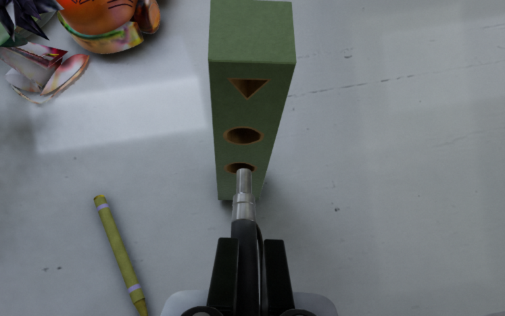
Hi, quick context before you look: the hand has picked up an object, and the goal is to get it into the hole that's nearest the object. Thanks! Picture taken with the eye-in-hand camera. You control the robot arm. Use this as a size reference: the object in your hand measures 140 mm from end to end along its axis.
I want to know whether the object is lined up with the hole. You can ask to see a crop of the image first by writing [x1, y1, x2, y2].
[120, 60, 340, 280]
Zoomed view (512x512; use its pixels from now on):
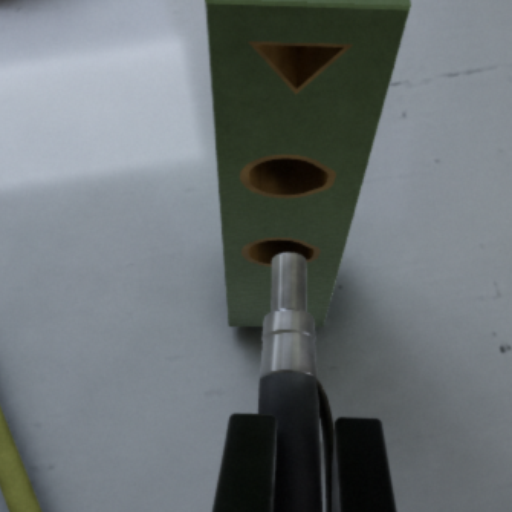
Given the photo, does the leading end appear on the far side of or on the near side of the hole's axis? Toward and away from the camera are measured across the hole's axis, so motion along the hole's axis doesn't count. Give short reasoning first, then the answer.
Leading end at [289, 258], hole at [288, 177]
Gap along the axis ≈ 21.9 mm
Pushed straight in, it lands at [288, 150]
Its miss has a component of 26.9 px to the near side
Scale that way ≈ 2.48 px/mm
Offset = 26.9 / 2.48 = 10.8 mm
Answer: Near side
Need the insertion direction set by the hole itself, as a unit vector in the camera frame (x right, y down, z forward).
[-0.01, -0.91, 0.41]
